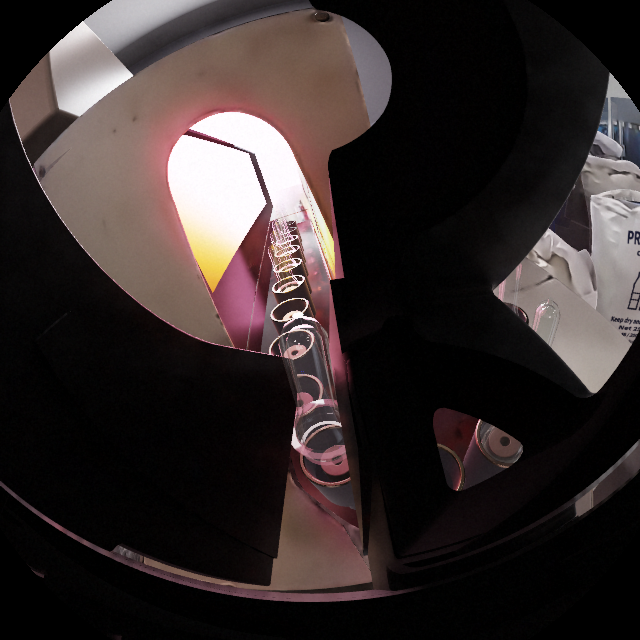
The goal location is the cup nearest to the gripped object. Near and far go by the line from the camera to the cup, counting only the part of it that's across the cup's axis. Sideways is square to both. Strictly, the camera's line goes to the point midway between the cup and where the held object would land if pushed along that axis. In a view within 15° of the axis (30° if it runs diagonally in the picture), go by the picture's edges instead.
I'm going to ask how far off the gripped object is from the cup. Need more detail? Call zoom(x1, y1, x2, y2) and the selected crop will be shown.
zoom(180, 290, 450, 560)
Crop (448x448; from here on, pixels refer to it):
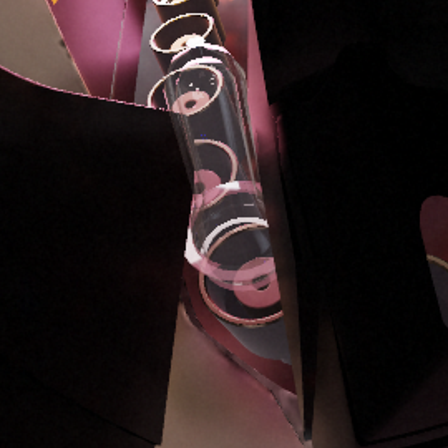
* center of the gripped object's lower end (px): (244, 252)
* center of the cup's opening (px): (254, 271)
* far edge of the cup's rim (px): (233, 234)
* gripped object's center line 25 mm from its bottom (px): (231, 200)
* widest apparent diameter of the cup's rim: 105 px
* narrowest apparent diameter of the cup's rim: 88 px
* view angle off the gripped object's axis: 31.4°
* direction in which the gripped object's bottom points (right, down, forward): [0.14, 0.83, 0.53]
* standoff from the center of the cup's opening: 19.5 mm
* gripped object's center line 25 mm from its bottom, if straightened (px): (217, 205)
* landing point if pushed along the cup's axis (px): (259, 279)
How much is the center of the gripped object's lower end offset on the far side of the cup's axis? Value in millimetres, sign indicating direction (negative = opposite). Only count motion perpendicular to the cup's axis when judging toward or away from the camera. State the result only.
-3.6
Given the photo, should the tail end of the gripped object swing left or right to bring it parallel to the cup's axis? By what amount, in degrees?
7.7° left
